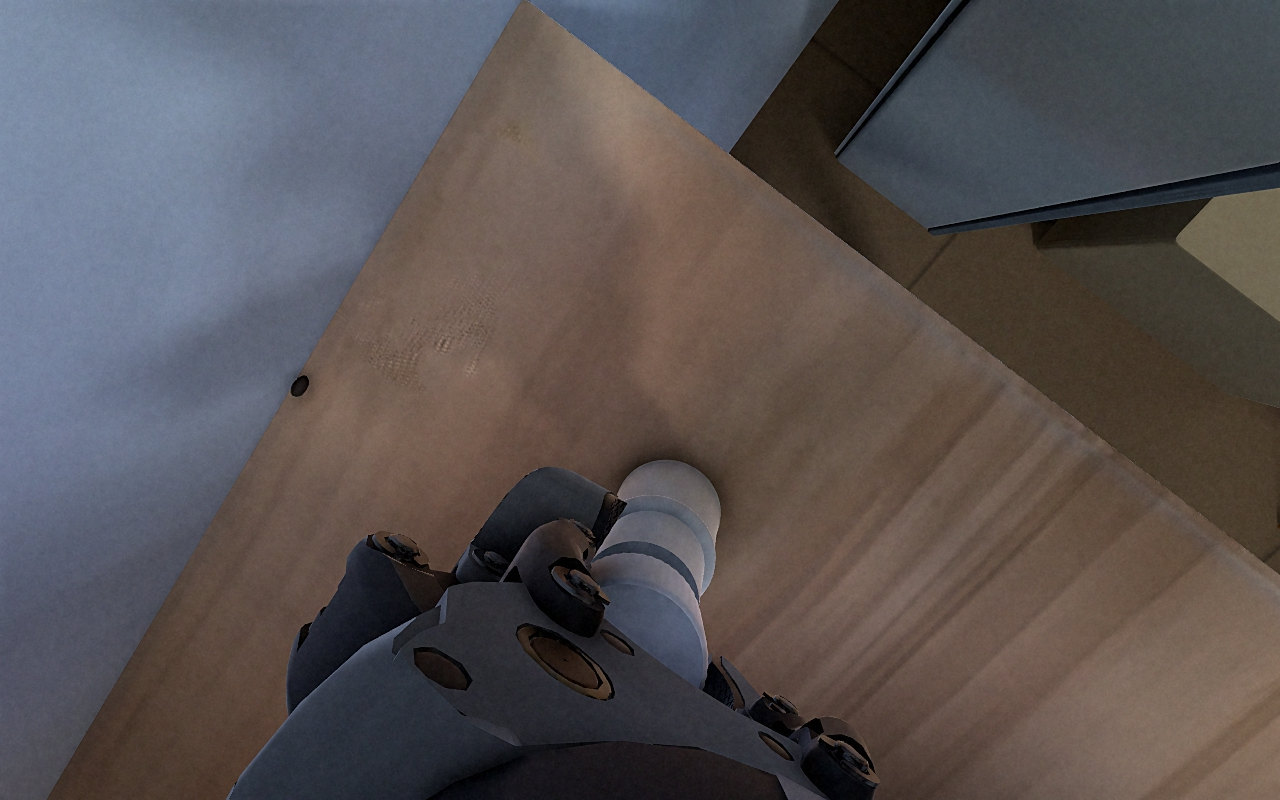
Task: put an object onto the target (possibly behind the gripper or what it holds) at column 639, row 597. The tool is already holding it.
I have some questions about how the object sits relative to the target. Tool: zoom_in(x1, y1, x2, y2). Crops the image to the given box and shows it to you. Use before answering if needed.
zoom_in(500, 460, 780, 740)
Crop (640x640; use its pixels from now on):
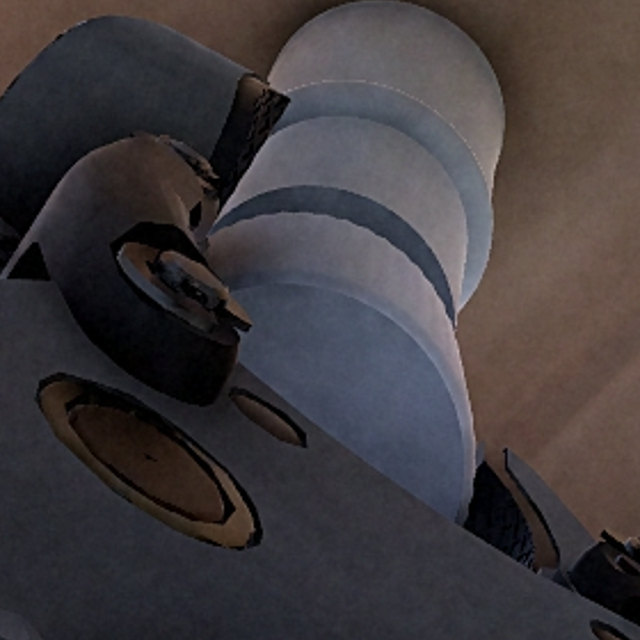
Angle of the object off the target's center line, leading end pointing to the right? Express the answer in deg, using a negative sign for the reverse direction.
-4
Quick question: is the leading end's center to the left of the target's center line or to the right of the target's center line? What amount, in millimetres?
left, 0.2 mm
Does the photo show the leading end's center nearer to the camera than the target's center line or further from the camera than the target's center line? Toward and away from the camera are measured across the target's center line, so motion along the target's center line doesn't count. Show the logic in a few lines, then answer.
Leading end at [295, 376], target at [317, 314]
Gap along the axis ≈ 10.5 mm
Pushed straight on, it lands at [310, 330]
Its miss has a component of 17.2 px further from the camera
Scale that way ≈ 7.75 px/mm
Offset = 17.2 / 7.75 = 2.2 mm
=> further
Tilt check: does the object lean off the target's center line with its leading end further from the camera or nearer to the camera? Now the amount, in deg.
further, 13°
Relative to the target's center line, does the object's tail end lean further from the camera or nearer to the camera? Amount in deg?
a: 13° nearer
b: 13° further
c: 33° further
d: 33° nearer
a
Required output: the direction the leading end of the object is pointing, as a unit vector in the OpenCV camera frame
[0.02, -0.01, 1.00]
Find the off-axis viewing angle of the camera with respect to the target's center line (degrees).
29°
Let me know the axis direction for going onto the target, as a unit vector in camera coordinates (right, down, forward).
[0.16, -0.20, 0.97]
